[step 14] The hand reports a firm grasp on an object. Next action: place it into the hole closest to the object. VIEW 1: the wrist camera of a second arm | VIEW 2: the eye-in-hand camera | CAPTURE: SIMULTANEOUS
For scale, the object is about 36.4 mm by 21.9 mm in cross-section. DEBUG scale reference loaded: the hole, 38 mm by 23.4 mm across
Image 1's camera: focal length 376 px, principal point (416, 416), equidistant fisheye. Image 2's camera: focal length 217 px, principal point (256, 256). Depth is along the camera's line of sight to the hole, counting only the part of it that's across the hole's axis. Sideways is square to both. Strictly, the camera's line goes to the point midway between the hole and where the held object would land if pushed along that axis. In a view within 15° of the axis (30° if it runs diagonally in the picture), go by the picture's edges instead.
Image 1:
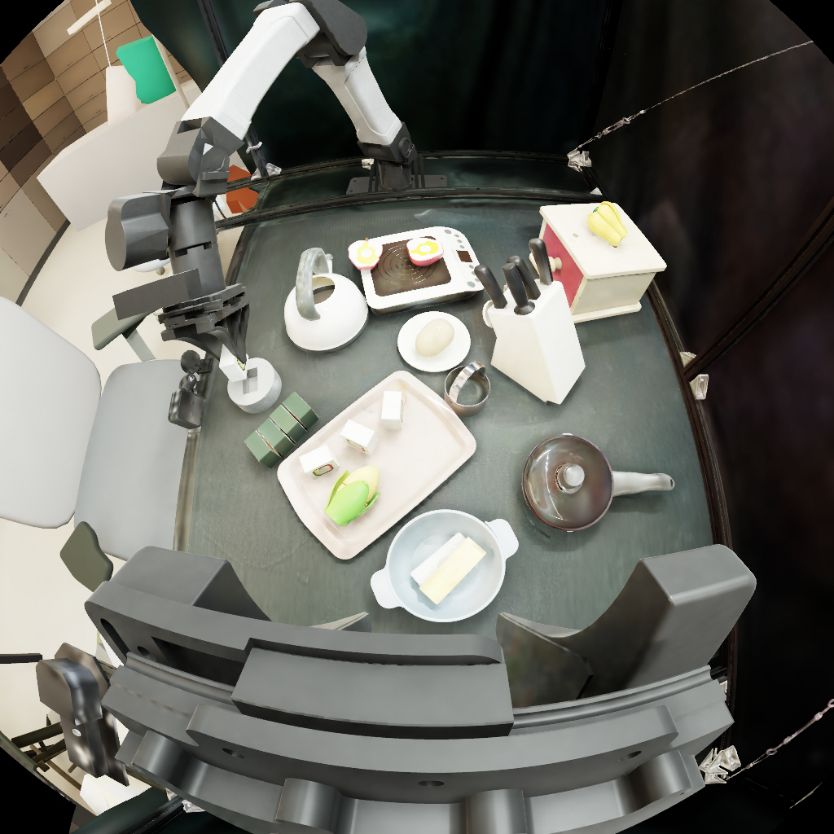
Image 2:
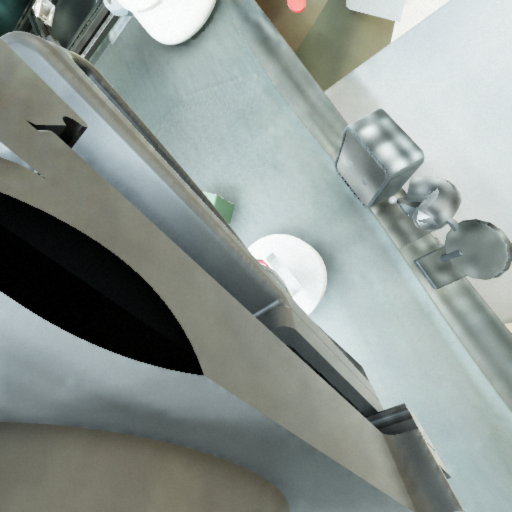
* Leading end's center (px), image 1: (240, 369)
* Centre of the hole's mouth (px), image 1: (250, 380)
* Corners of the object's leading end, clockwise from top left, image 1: (234, 359), (248, 356), (246, 379), (232, 382)
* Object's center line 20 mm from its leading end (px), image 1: (233, 360)
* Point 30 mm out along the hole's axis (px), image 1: (240, 370)
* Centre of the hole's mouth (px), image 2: (277, 278)
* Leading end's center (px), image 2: (264, 281)
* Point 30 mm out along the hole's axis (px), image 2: (264, 281)
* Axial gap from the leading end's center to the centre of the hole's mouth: 31.1 mm
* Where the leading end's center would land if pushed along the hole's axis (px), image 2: (277, 279)
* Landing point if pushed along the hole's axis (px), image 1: (250, 380)

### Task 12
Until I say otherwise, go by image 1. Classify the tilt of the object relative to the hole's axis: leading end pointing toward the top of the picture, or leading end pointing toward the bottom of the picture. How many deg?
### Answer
3 degrees down

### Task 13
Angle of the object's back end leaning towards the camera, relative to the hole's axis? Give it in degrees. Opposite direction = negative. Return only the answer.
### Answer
-3

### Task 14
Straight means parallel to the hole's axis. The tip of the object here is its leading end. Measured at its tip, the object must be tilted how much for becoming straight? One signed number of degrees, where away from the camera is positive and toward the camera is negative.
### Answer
+3°

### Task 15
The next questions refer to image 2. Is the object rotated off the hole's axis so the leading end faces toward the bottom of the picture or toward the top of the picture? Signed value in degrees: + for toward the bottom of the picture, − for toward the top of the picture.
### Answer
-4

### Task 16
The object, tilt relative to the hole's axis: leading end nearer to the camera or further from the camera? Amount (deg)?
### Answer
1 degree further
